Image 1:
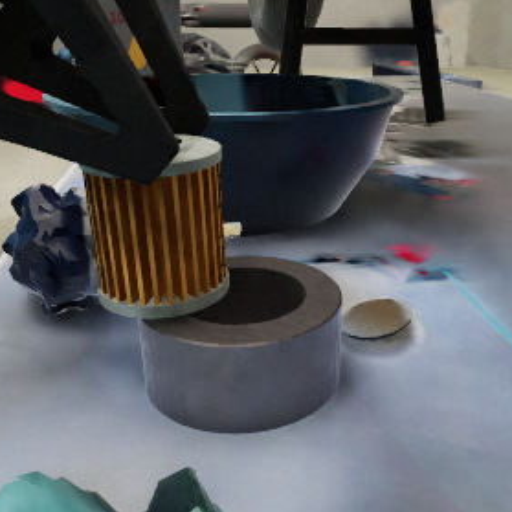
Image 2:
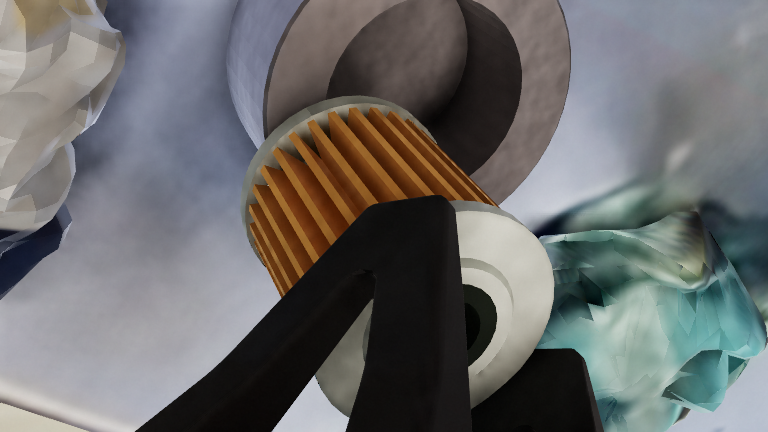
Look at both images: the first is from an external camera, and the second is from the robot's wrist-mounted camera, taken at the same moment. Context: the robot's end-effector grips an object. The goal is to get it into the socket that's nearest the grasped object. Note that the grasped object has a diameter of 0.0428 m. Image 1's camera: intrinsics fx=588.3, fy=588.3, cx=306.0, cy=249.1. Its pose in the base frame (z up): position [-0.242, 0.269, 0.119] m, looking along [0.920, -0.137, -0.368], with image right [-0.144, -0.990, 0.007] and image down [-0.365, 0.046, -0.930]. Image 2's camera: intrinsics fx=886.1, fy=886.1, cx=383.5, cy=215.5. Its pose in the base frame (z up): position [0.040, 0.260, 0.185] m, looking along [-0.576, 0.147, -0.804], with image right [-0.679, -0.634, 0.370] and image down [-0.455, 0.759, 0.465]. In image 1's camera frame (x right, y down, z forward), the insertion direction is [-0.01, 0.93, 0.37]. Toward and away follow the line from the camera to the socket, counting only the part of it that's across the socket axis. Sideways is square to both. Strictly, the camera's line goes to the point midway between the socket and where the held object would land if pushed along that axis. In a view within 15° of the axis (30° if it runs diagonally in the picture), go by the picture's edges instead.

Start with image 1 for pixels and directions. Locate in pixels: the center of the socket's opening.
(241, 293)
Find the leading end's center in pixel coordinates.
(165, 287)
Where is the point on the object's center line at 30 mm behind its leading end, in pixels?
(156, 203)
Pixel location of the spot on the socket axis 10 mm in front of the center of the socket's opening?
(240, 266)
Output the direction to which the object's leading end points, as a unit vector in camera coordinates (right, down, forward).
[0.00, 0.93, 0.38]
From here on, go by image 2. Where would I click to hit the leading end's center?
(342, 193)
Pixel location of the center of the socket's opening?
(427, 101)
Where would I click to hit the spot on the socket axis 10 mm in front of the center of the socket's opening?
(447, 119)
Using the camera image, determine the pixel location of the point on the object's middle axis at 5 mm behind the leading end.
(351, 204)
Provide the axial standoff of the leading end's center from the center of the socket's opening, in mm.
2.1 mm
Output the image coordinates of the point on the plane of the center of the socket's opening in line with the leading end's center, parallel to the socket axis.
(339, 188)
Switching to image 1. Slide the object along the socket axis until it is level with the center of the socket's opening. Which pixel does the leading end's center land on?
(166, 293)
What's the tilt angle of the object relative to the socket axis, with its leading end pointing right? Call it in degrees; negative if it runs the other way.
1
